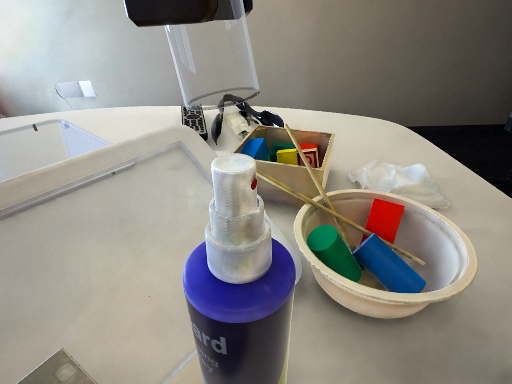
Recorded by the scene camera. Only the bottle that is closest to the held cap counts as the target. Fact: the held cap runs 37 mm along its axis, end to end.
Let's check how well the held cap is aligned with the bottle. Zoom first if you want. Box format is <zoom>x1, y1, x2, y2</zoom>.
<zoom>90, 0, 360, 270</zoom>
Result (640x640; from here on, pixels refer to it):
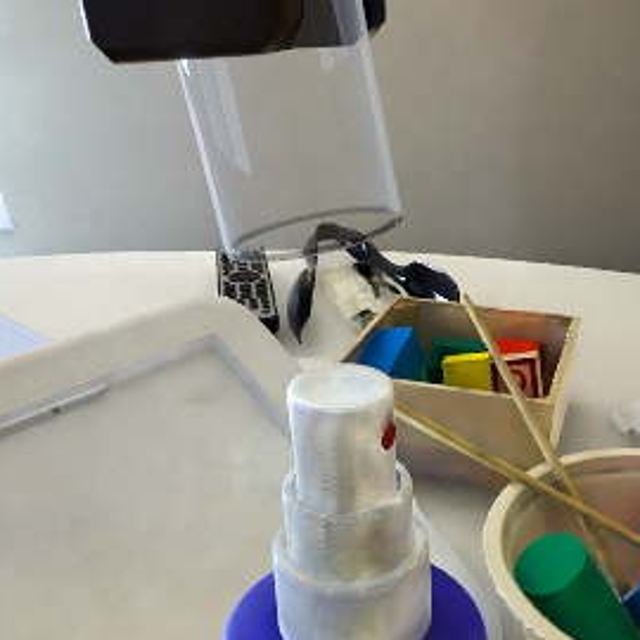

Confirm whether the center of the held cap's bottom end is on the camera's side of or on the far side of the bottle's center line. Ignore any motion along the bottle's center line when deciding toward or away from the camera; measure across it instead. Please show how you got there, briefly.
Leading end at x=315, y=234, bottle at x=340, y=383
Gap along the axis ≈ 23.1 mm
Pushed straight on, it lands at x=325, y=395
Its miss has a component of 10.5 px towards the camera
Scale that way ≈ 3.06 px/mm
Offset = 10.5 / 3.06 = 3.4 mm
=> camera's side

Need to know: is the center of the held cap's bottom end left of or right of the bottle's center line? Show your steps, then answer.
Leading end at x=315, y=234, bottle at x=340, y=383
Gap along the axis ≈ 23.1 mm
Pushed straight on, it lands at x=325, y=395
Its miss has a component of 16.0 px left
Scale that way ≈ 6.78 px/mm
Offset = 16.0 / 6.78 = 2.4 mm
=> left

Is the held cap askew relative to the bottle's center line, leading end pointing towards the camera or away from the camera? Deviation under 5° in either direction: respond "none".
none

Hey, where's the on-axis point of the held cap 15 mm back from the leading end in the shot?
x=286, y=107

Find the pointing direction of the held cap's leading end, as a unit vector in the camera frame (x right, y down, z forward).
[0.17, 0.86, 0.49]

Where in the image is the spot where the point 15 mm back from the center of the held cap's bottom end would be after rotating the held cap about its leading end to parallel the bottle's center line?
x=306, y=105
